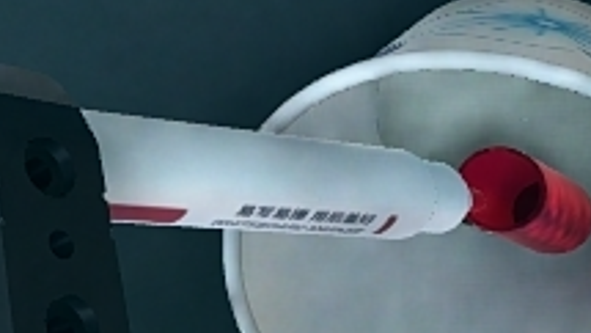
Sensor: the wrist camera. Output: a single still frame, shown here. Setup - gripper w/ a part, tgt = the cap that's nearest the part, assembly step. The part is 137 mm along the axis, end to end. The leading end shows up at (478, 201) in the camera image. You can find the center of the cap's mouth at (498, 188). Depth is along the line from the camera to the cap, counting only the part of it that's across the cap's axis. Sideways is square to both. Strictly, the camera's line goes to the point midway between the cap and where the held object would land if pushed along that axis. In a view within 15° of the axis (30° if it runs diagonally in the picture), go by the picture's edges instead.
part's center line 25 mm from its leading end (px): (391, 193)
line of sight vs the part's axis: 30 degrees
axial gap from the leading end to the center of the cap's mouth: 0.007 m
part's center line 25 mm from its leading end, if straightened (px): (423, 176)
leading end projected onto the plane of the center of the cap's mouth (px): (492, 207)

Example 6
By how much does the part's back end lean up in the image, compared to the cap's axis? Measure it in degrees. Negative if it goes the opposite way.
-11

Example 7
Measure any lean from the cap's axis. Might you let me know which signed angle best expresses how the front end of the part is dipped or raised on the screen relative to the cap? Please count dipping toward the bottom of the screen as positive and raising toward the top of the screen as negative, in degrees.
-11°

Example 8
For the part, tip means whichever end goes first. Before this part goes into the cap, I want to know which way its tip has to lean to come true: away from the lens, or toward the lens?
Away from the lens

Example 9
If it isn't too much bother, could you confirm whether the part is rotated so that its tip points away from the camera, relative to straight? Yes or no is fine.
No
